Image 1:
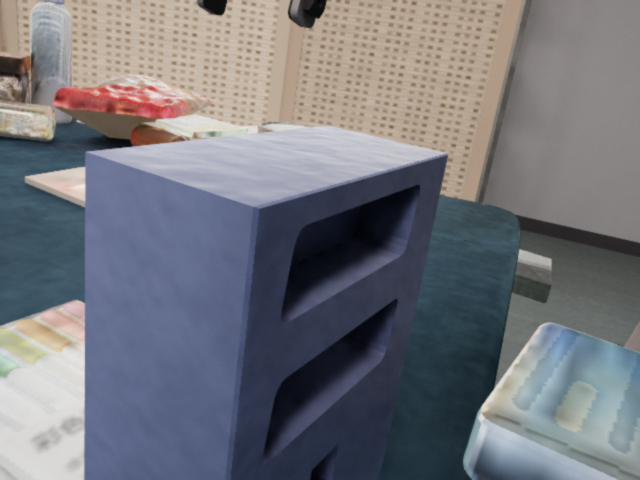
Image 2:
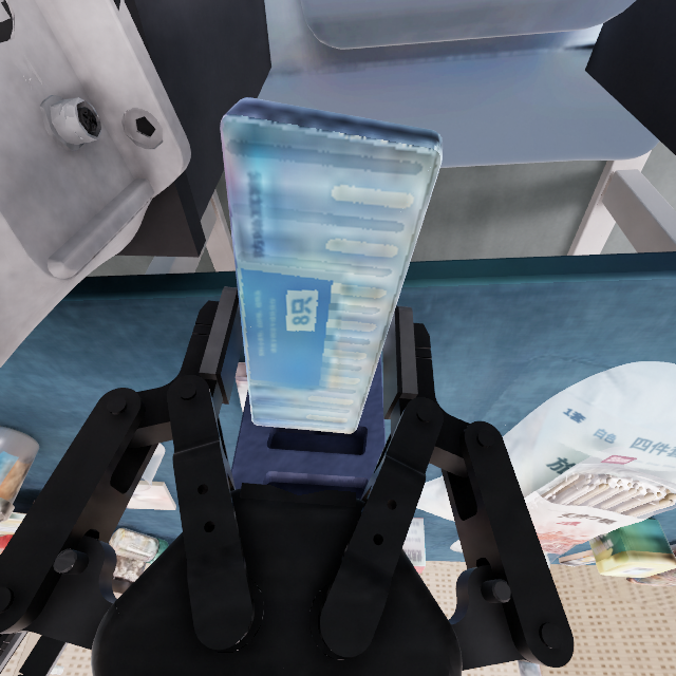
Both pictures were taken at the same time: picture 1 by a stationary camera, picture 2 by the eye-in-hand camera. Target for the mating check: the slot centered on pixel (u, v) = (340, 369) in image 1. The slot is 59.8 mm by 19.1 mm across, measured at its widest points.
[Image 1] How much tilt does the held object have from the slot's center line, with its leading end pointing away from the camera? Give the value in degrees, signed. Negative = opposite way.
1
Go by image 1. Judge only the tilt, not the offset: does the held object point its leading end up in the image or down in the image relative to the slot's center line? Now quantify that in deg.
0°
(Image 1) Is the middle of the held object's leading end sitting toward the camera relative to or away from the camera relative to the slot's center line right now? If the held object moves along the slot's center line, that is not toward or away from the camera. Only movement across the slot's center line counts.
away
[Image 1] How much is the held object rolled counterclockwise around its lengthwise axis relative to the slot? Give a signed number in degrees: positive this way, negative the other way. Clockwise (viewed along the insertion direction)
0
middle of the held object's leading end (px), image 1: (503, 384)
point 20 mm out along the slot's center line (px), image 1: (417, 403)
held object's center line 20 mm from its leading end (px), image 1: (600, 424)
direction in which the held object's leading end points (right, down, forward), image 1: [-0.84, -0.29, 0.47]
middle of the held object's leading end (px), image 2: (307, 419)
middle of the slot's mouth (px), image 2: (318, 437)
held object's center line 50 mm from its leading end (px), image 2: (314, 361)
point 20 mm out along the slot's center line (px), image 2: (320, 420)
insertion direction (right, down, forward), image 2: [-0.10, 0.65, 0.76]
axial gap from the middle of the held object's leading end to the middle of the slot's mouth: 35.4 mm
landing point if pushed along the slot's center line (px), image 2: (304, 449)
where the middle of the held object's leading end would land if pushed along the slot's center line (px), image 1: (361, 326)
